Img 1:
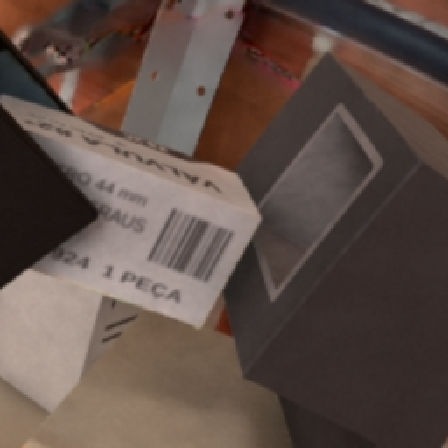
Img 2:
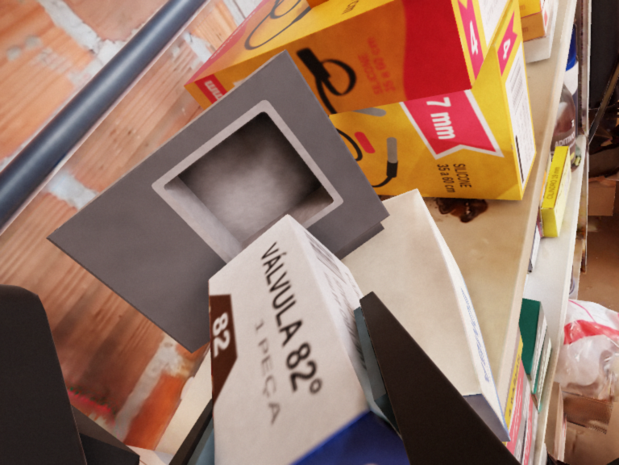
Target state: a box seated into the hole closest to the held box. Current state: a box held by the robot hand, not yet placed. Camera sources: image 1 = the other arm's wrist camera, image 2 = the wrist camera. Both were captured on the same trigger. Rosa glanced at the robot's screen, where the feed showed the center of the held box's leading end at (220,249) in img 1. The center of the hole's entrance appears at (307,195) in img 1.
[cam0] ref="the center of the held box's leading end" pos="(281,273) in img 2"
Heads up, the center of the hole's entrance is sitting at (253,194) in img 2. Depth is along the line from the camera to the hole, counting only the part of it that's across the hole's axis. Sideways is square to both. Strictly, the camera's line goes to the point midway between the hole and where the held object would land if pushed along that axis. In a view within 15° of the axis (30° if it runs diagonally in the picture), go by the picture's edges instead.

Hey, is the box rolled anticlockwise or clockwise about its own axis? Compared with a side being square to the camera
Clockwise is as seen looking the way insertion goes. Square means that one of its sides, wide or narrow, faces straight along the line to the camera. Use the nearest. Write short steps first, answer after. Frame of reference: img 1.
Across its leading end, its midline runs from (191,301) to (251,195)
Square to the camera, that would run from (194,306) to (246,191)
So it's rolled about 17° clockwise
Final answer: Clockwise
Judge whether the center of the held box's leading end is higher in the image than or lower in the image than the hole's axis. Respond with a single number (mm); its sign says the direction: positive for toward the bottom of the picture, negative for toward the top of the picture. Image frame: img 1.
+23.5
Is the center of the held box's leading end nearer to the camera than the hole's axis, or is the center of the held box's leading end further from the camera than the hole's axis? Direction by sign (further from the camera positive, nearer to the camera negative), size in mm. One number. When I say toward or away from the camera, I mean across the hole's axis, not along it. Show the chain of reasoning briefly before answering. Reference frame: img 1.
Img 1: leading end at (220,249), hole at (307,195)
Img 2: leading end at (281,273), hole at (253,194)
Let g be the gap along the axis, d the offset away from img 1's camera, and s the offset downward in img 1
s ≈ 23.5 mm
In img 1 it looks 11.8 mm out along the axis: 0.92 g + 0.38 d - 0.02 s = 11.8
In img 2 it looks 7.0 mm across the axis (right is positive): -0.65 d + 0.76 s = 7.0
Solving: g = 6.4 mm, d = 16.7 mm
Final answer: +16.7
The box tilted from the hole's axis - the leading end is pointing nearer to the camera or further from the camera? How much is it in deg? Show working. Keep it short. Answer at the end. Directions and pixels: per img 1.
If it were straight, the box would be seen about 71° from end-on
It's seen about 72° from end-on
Its tail end leans 72 - 71 = 1° further from the camera, so its leading end points nearer to the camera
Final answer: Nearer, 1°
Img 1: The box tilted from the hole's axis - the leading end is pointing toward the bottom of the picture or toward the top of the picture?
Up
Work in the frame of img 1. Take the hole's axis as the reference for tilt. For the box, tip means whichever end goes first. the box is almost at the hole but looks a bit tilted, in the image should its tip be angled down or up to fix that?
its tip should be angled down.
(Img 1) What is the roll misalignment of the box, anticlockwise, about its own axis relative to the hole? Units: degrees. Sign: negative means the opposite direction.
+5
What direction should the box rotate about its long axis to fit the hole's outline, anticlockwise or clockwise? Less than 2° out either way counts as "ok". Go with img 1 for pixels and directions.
Clockwise
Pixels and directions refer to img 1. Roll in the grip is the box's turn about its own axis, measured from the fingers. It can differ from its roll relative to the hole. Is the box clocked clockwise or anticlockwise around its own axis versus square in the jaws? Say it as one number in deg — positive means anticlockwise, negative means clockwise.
+5
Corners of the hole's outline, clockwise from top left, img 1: (336,111), (377,167), (275,290), (251,219)
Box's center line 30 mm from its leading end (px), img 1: (116,209)
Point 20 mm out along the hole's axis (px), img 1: (241,156)
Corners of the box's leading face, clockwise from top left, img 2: (207,279), (290,208), (348,268), (274,327)
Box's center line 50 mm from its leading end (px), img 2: (317,397)
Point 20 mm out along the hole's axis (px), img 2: (255,216)
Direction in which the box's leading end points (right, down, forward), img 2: [-0.23, -0.47, 0.85]
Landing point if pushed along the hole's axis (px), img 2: (279,264)
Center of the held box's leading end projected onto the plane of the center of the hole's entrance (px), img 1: (240,259)
